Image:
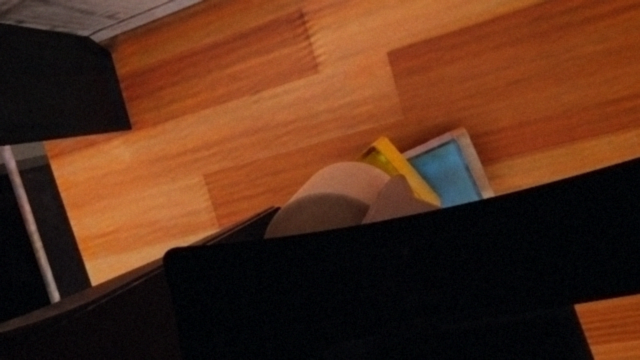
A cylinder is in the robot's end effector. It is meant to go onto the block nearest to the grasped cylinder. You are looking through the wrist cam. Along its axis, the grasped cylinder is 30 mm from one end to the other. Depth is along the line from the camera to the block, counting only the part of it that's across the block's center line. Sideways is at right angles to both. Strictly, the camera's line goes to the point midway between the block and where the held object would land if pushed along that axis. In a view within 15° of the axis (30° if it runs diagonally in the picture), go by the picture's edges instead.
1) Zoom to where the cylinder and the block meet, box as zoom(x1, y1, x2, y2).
zoom(230, 20, 510, 300)
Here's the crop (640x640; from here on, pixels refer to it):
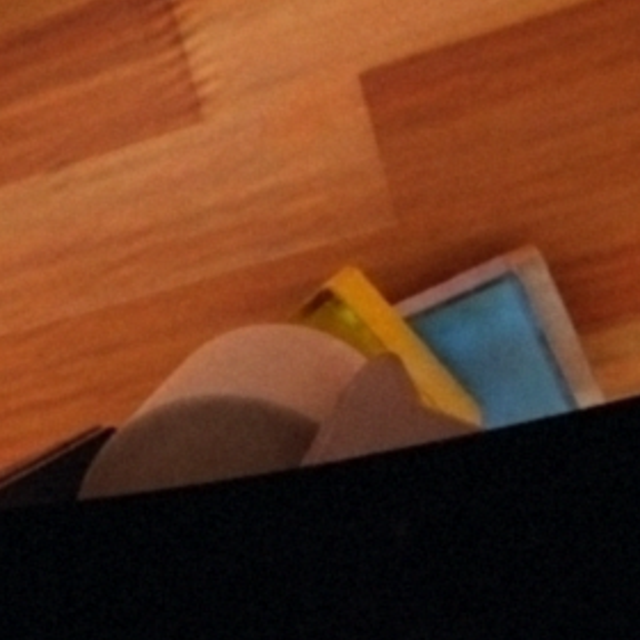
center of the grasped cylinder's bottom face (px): [280, 448]
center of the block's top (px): [315, 449]
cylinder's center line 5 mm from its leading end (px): [273, 462]
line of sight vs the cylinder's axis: 20.4°
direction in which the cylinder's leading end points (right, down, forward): [0.22, -0.24, 0.95]
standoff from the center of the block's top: 13 mm
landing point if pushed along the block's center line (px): [298, 421]
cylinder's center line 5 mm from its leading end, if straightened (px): [272, 459]
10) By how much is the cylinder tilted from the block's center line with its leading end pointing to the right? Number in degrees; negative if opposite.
-2.7
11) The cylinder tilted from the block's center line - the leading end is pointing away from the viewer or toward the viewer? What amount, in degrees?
2.8° toward
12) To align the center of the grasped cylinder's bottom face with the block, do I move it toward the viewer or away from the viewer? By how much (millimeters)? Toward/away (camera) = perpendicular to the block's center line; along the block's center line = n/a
2 mm away
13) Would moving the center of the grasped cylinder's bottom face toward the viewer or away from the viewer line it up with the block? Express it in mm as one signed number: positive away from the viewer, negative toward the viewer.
2
